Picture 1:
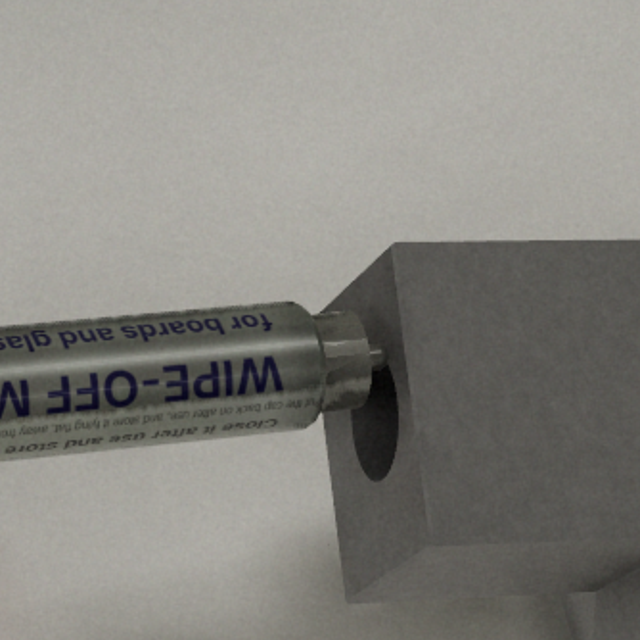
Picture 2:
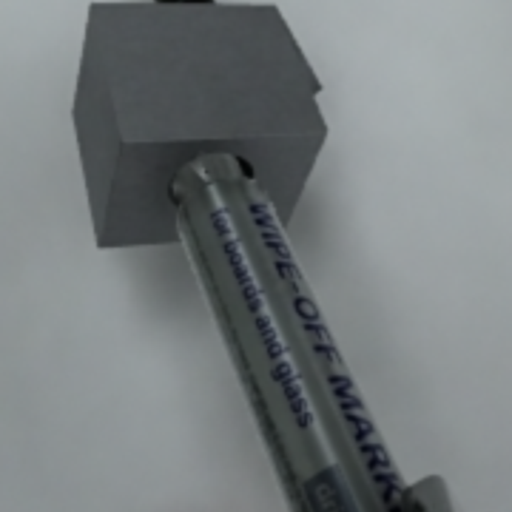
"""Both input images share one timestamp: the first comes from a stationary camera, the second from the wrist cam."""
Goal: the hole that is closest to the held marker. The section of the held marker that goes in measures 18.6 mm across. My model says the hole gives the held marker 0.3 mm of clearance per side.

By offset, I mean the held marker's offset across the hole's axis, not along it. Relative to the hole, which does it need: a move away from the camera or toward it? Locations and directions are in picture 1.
away

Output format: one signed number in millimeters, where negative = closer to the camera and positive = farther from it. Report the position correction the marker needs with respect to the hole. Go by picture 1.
10

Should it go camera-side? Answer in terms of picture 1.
No.

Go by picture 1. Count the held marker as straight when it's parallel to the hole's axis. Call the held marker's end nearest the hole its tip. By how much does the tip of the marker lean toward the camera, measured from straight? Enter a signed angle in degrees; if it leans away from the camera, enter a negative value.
-4°

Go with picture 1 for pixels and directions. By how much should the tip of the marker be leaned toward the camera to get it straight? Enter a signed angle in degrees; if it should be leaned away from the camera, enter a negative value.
4°

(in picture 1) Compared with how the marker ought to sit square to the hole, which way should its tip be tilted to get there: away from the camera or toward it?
Toward it

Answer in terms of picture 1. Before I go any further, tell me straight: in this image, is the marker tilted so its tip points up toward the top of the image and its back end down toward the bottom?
Yes

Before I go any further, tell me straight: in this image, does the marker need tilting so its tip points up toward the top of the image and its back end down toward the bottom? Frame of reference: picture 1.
No

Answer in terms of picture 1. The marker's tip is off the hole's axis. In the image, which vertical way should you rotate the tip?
Down

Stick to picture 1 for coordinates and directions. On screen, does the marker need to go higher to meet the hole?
No
